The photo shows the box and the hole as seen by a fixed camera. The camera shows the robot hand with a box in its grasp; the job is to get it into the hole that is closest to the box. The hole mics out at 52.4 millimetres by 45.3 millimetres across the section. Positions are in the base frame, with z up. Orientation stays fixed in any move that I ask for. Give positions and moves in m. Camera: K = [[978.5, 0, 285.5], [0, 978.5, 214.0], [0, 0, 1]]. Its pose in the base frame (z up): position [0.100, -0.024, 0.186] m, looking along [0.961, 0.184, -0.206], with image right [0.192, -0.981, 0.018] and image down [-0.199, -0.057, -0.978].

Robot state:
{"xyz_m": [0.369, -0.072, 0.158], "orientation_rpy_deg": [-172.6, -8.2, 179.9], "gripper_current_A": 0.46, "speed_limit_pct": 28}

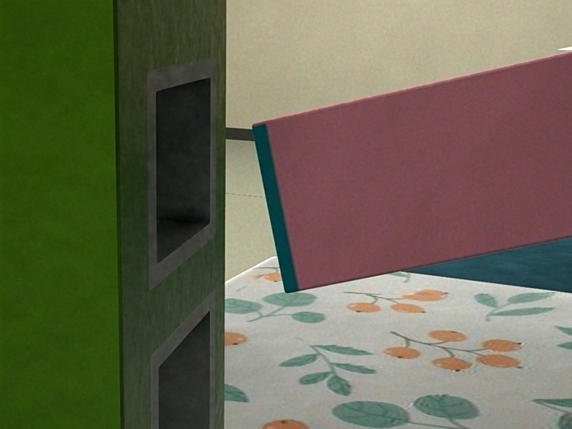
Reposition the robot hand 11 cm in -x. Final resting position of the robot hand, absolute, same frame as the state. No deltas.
[0.259, -0.072, 0.158]

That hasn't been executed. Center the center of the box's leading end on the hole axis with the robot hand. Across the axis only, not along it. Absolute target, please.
[0.368, -0.072, 0.168]
